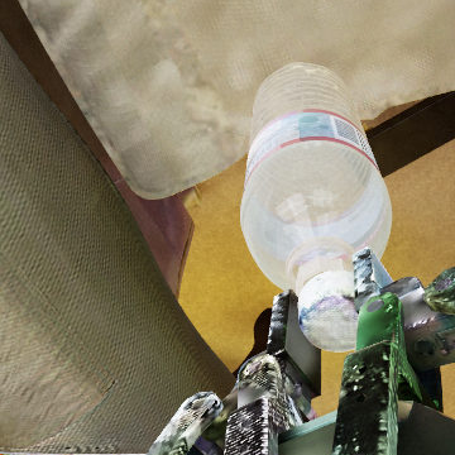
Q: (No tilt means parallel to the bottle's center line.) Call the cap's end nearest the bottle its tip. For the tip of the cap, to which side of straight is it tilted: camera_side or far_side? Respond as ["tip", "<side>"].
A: ["tip", "far_side"]
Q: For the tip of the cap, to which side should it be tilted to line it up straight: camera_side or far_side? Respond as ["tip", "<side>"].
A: ["tip", "camera_side"]
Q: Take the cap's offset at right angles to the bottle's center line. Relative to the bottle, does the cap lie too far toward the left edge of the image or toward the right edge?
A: It lies too far toward the right edge.
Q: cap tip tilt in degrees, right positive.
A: 2
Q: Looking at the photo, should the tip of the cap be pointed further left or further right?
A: It should be pointed further left.
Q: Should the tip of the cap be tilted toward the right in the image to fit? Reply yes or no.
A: no
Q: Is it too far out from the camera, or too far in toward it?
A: Too far in toward the camera, 4 mm.
